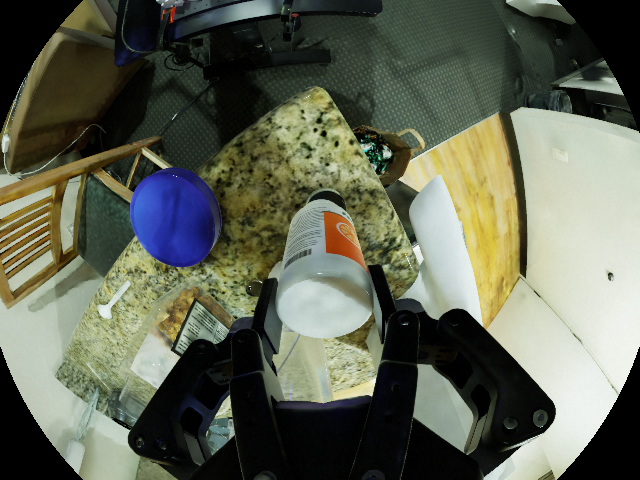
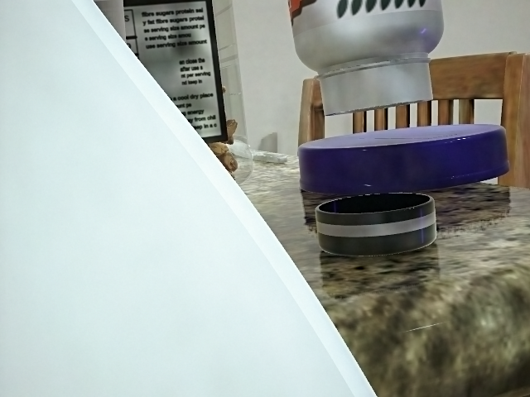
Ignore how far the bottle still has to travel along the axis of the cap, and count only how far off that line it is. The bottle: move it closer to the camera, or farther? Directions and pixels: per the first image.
Farther
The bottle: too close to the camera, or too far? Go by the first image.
Too close
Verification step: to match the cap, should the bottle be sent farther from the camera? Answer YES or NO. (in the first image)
YES
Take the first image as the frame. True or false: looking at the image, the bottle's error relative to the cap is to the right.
False
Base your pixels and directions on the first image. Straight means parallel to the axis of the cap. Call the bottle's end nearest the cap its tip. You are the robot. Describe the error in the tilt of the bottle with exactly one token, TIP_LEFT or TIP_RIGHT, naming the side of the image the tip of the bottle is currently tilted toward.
TIP_RIGHT
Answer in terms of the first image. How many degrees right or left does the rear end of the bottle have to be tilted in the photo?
4° right.
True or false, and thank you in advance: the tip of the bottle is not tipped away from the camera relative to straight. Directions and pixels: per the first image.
True
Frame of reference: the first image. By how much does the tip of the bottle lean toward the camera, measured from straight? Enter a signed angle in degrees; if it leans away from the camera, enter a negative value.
2°
